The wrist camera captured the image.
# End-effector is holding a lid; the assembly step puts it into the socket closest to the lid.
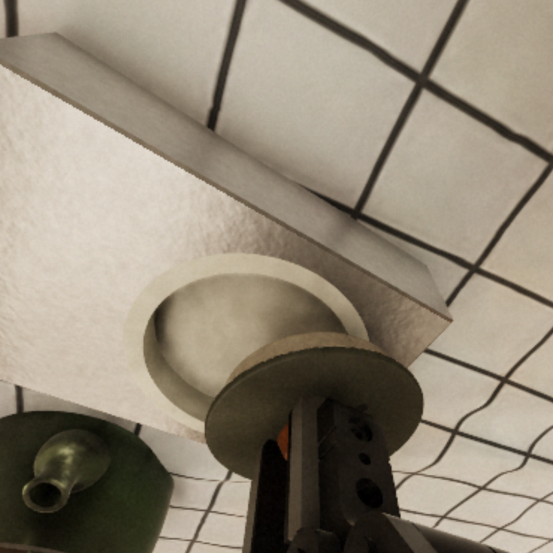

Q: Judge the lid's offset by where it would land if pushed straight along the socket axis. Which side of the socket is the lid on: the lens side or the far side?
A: the far side
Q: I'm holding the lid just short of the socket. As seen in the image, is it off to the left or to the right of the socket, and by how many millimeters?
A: To the right, 18.4 mm
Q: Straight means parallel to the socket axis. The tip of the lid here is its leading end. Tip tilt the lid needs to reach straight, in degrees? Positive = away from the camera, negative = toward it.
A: +4°
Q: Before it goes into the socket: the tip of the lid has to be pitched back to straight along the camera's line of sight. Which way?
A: Away from the lens
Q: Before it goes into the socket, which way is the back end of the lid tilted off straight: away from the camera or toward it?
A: The back end is tilted 4° away from the camera.
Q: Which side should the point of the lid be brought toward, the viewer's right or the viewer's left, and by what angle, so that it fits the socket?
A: The viewer's right, 7°
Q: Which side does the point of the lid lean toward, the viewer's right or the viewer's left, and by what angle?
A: The viewer's left, 7°
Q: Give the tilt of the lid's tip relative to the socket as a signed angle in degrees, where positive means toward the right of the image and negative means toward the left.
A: -7°
